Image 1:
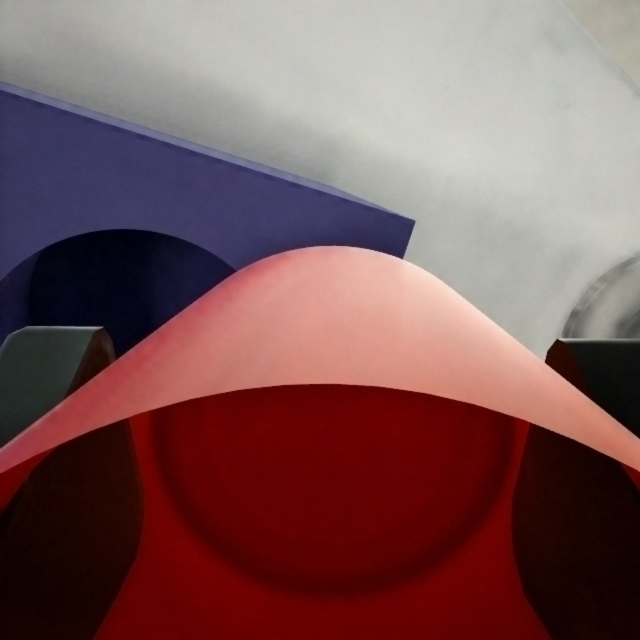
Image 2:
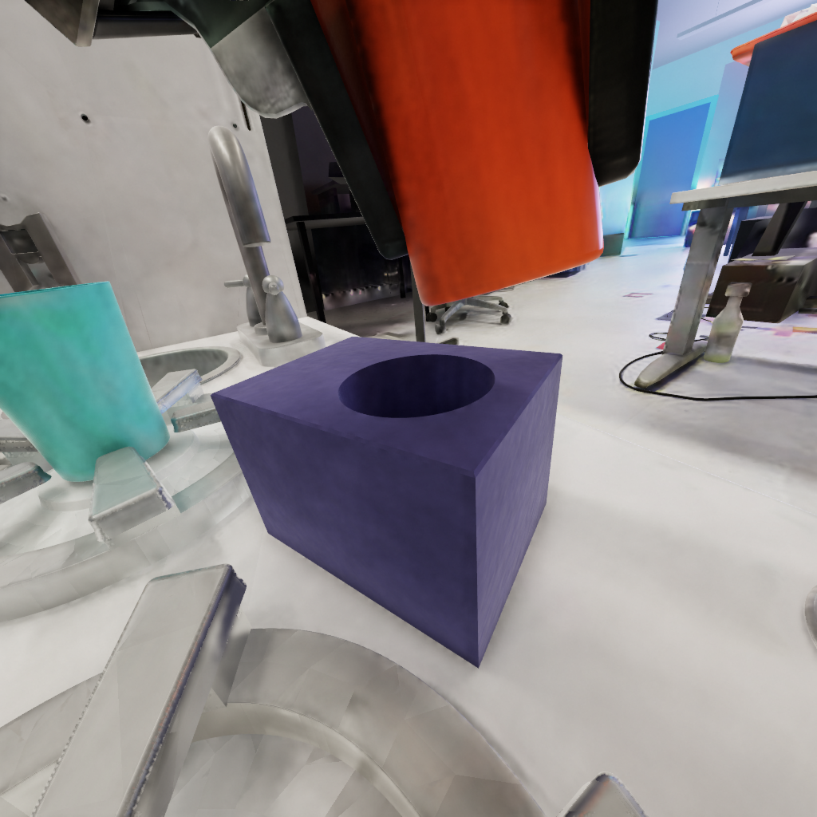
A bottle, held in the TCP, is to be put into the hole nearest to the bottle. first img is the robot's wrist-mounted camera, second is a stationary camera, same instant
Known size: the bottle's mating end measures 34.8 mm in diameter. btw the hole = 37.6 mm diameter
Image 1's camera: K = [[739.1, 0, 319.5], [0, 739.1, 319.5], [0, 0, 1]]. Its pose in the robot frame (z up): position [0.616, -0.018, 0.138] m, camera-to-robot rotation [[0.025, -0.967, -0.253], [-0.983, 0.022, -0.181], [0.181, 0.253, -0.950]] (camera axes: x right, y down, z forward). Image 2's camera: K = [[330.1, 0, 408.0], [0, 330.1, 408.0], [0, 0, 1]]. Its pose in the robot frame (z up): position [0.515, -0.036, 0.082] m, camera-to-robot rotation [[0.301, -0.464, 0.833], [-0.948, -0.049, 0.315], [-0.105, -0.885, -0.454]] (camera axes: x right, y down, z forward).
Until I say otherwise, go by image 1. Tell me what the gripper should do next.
Swing the bottle's rear end 11 degrees to the right and 7 degrees further from the camera, pivoting on its leading end. Shift the bottle 21 mm to the left. Then push it straight in.
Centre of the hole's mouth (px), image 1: (130, 386)
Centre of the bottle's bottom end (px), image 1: (331, 424)
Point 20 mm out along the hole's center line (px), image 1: (116, 459)
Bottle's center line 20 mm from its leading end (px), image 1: (330, 511)
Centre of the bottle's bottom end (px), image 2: (505, 284)
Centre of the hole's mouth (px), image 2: (415, 379)
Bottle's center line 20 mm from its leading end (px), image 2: (485, 172)
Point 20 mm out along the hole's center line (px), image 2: (406, 294)
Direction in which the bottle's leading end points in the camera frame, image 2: [0.27, 0.91, 0.31]
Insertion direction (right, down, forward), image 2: [0.11, 0.88, 0.45]
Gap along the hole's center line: 20 mm
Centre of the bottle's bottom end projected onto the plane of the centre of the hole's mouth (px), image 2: (502, 377)
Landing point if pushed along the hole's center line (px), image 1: (299, 360)
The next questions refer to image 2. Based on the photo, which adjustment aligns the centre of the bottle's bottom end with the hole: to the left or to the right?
Left
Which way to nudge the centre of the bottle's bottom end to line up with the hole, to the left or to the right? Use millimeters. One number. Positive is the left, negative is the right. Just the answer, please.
+20
